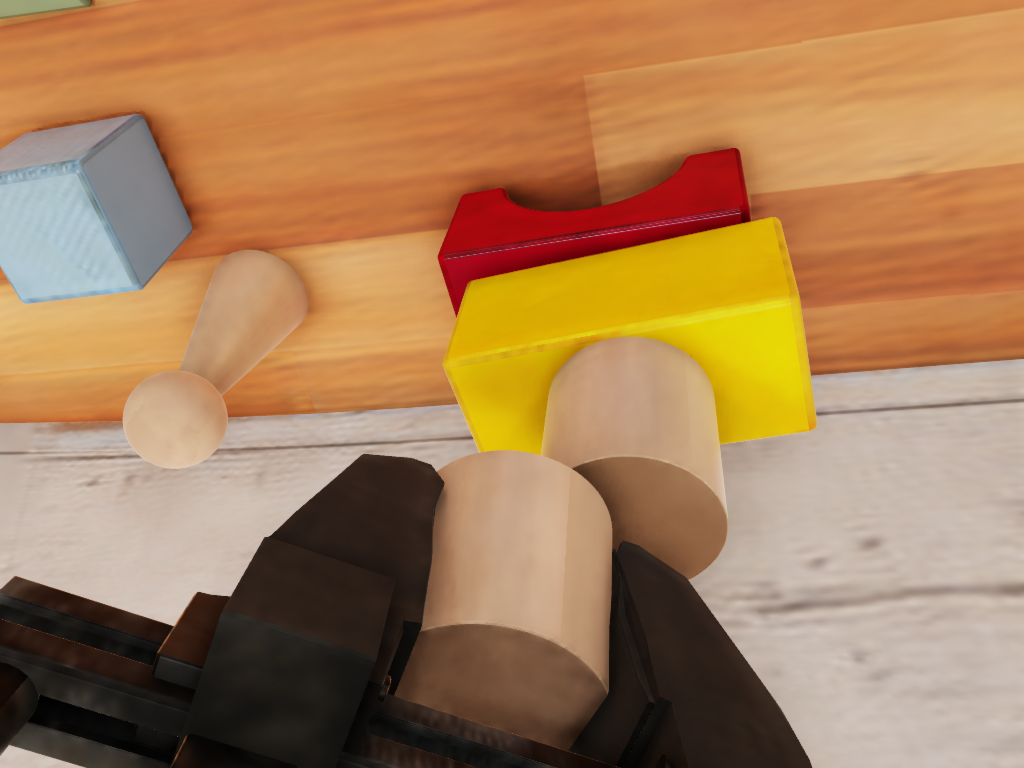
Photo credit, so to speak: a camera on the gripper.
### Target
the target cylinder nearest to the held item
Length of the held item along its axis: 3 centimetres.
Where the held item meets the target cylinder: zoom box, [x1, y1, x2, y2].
[160, 148, 780, 768]
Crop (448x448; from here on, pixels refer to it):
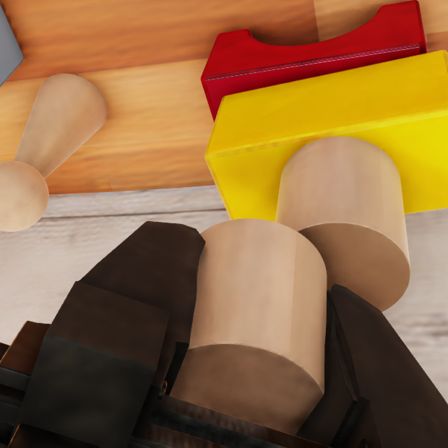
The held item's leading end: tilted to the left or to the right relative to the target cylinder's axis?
left
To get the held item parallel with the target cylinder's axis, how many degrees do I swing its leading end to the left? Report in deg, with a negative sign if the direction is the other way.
-1.7
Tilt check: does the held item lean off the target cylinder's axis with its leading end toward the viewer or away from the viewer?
away
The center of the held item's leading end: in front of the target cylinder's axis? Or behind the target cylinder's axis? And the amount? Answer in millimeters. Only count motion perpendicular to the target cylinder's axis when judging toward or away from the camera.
in front, 1 mm
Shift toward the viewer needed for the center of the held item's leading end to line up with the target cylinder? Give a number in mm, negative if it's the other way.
-1
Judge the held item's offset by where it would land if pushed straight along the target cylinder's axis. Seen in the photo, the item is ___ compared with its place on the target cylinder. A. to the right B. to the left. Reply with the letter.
B
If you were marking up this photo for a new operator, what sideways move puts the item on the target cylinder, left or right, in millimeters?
Right, 17 mm
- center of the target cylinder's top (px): [338, 275]
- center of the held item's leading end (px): [254, 273]
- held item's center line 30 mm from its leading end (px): [236, 402]
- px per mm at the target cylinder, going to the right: 5.0
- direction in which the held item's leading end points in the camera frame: [0.10, -0.56, 0.82]
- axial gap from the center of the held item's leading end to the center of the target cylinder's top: 4 mm
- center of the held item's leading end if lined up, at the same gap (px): [338, 288]
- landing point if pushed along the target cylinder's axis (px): [256, 261]
